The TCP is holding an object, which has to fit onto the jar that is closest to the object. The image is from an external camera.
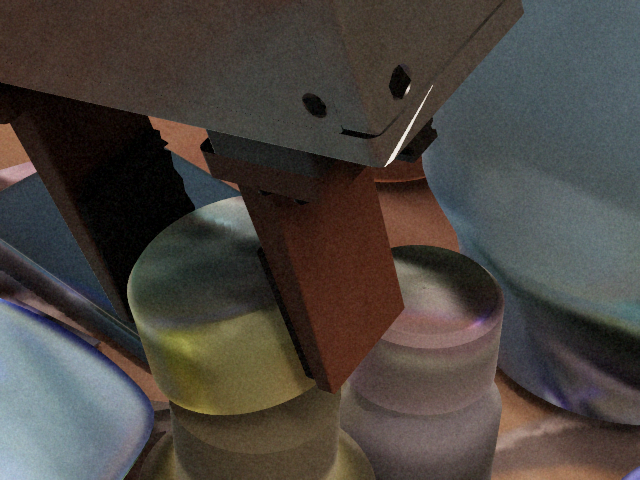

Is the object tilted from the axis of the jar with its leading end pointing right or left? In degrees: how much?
Right, 14 deg

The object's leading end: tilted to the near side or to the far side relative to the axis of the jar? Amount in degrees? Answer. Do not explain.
Near side, 2 deg

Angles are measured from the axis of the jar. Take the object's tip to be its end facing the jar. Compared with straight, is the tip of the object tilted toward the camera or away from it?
The tip is tilted 2° toward the camera.

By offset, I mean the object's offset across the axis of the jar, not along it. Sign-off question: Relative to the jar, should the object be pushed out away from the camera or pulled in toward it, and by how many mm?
In toward the camera, 8 mm

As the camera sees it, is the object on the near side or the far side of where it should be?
the far side

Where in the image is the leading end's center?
[254, 336]

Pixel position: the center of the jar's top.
[255, 389]

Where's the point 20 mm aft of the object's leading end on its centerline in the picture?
[231, 266]

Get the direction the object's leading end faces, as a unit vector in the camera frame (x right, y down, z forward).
[0.22, 0.79, 0.58]

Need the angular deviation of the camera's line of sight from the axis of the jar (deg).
46 deg

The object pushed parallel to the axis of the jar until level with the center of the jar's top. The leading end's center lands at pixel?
[255, 363]

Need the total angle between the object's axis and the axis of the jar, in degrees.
14 deg
